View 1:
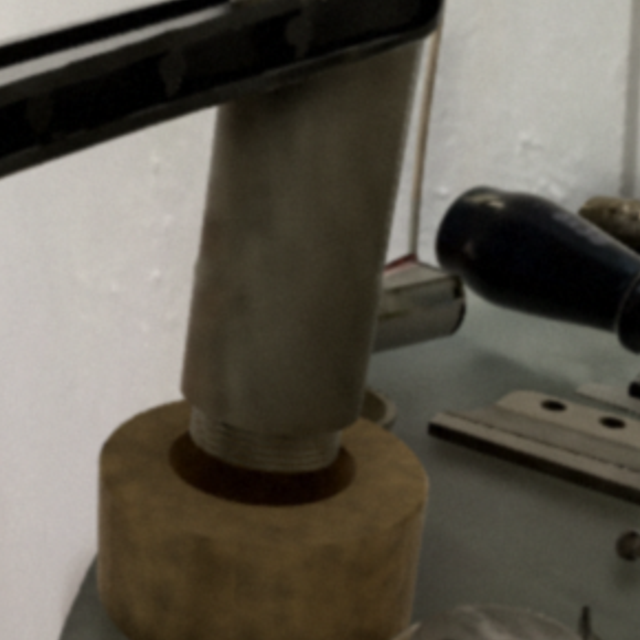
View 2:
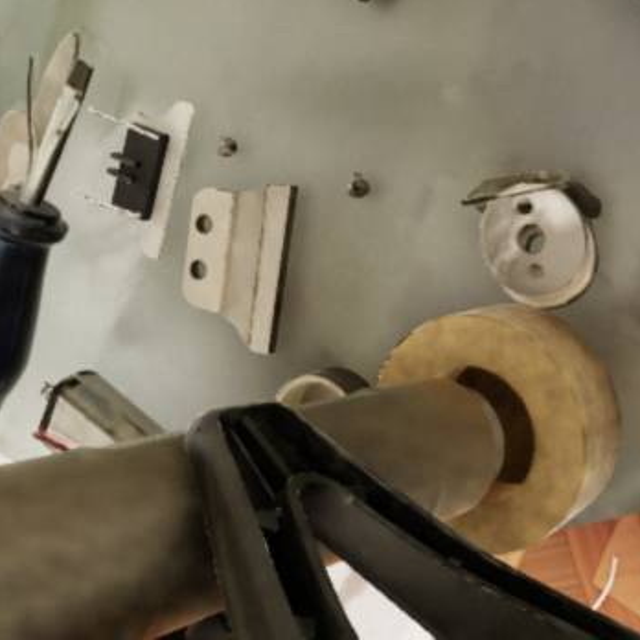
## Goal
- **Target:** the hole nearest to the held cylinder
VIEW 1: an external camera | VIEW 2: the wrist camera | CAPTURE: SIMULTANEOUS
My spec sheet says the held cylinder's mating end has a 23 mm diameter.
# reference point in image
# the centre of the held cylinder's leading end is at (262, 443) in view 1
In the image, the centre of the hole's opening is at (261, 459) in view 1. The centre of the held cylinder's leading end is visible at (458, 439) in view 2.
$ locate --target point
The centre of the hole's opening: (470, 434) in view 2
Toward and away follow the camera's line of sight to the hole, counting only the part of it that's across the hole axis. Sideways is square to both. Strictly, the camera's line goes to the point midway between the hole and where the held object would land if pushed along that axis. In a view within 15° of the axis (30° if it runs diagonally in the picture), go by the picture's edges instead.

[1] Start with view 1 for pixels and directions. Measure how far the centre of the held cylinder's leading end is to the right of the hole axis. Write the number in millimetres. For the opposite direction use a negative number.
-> 0

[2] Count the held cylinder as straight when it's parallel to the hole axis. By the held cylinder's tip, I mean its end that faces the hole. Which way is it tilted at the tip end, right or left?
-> left

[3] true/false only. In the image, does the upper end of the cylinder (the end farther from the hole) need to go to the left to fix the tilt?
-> true

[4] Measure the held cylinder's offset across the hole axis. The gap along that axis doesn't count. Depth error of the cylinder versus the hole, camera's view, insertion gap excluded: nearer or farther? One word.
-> farther

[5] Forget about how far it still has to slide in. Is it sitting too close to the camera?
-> No

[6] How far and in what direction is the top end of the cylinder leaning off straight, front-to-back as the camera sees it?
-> 5° away from the camera

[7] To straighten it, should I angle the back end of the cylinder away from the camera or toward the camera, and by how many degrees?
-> Toward the camera, 5 degrees
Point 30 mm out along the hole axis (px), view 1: (278, 231)
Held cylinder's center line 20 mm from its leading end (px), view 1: (285, 294)
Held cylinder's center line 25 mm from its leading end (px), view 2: (368, 467)
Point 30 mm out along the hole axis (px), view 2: (378, 478)
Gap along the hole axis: 1 mm
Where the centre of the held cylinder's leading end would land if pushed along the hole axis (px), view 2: (461, 437)
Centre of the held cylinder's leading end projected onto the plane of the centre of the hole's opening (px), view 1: (262, 452)
